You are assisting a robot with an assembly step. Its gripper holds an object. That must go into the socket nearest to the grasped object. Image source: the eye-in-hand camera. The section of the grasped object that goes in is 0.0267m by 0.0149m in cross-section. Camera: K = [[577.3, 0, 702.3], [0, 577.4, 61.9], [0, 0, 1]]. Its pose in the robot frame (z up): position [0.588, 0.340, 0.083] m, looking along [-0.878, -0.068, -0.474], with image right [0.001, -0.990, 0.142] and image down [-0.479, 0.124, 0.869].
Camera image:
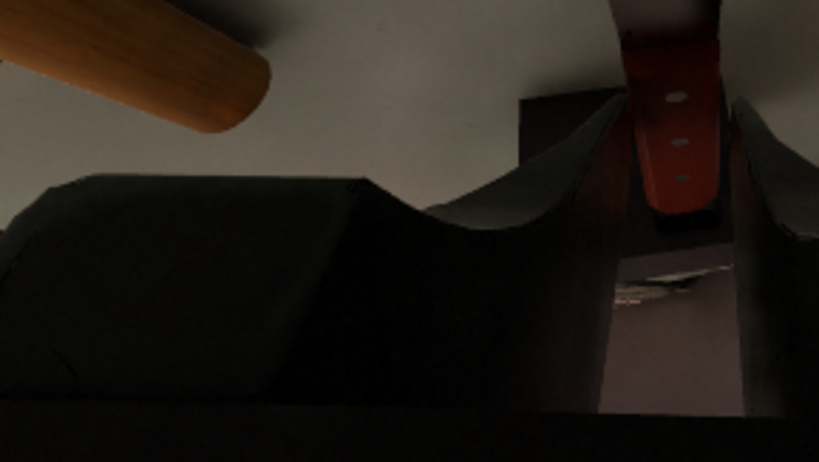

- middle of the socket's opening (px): x=687, y=209
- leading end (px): x=681, y=193
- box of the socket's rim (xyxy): [651, 186, 724, 234]
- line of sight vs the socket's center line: 14°
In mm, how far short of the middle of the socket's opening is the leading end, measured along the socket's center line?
Hard to tell from nearly end-on: roughly 9 to 34 mm. A side view would settle it.
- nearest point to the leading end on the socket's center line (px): x=686, y=201
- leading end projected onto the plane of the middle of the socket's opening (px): x=682, y=202
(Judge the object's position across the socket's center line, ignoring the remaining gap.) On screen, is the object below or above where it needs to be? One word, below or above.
above
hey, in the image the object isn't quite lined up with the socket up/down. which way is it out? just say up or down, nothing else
up
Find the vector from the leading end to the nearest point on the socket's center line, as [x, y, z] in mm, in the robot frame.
[0.0, -1.5, 3.1]
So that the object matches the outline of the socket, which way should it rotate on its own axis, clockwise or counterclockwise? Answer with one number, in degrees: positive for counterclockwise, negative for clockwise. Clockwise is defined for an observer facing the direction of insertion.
-1
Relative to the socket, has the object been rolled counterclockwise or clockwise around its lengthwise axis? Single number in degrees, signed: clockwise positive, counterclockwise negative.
-1
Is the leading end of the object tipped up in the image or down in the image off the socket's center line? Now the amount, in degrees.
down, 1°
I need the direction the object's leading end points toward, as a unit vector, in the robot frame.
[-1.00, 0.01, 0.01]
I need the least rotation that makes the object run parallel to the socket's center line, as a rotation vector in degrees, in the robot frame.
[0, -1, 1]
